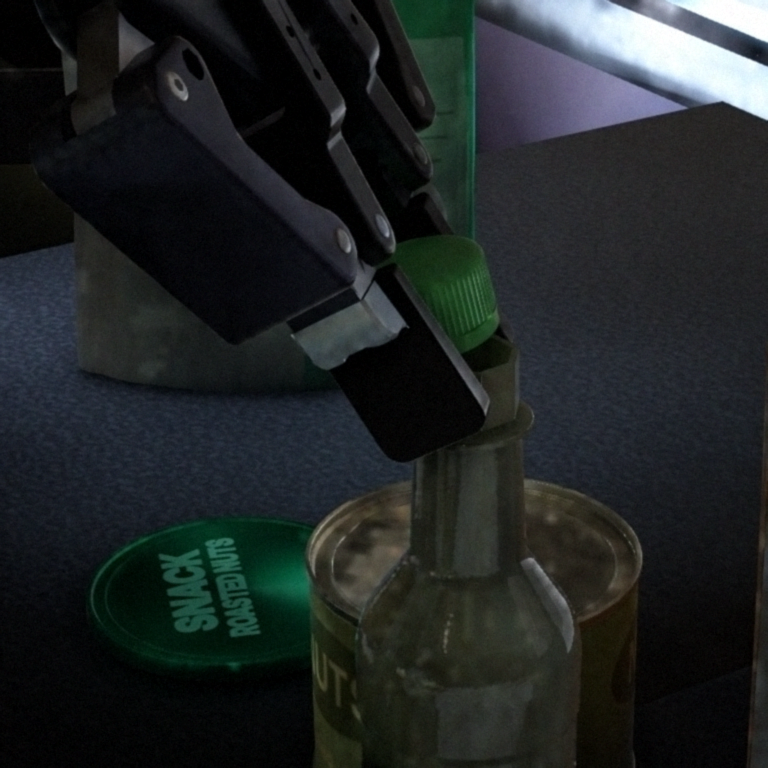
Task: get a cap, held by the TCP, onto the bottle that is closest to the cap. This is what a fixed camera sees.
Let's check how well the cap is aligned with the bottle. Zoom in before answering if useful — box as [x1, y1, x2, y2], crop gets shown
[280, 170, 560, 450]
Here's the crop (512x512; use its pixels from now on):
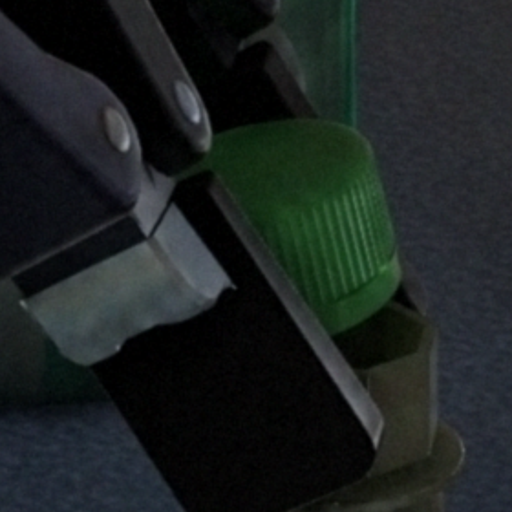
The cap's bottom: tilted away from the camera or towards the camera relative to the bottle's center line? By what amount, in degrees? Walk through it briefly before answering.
If it were straight, the cap would be seen about 66° from end-on
It's seen about 66° from end-on
Its back end leans 66 - 66 = 0°
Answer: 0 degrees
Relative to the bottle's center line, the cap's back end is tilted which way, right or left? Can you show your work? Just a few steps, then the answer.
Bottom at (282, 298)
10 mm back along its center line: (261, 215)
If it were straight, that would be at (281, 212)
The difference has a component of 19.7 px left
At about 9.41 px/mm, that's 19.7 / 9.41 = 2.1 mm
Its back end leans asin(2.1 / 10) = 12° that way, so its bottom points right
Answer: left
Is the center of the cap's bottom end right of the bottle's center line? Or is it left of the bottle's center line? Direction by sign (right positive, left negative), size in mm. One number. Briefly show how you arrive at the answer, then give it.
Bottom at (282, 298), bottle at (342, 334)
Gap along the axis ≈ 3.4 mm
Pushed straight on, it lands at (282, 327)
Its miss has a component of 59.9 px left
Scale that way ≈ 9.31 px/mm
Offset = 59.9 / 9.31 = 6.4 mm
Answer: -6.4
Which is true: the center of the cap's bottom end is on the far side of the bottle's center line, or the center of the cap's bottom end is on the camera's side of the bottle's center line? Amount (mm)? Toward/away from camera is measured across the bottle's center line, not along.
1.9 mm to the far side
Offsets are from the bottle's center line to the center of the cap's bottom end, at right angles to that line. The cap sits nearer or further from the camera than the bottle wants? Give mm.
Further, 1.9 mm.
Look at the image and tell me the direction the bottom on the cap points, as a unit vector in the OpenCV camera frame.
[0.23, 0.88, 0.43]
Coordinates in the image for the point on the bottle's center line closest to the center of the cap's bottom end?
(342, 305)
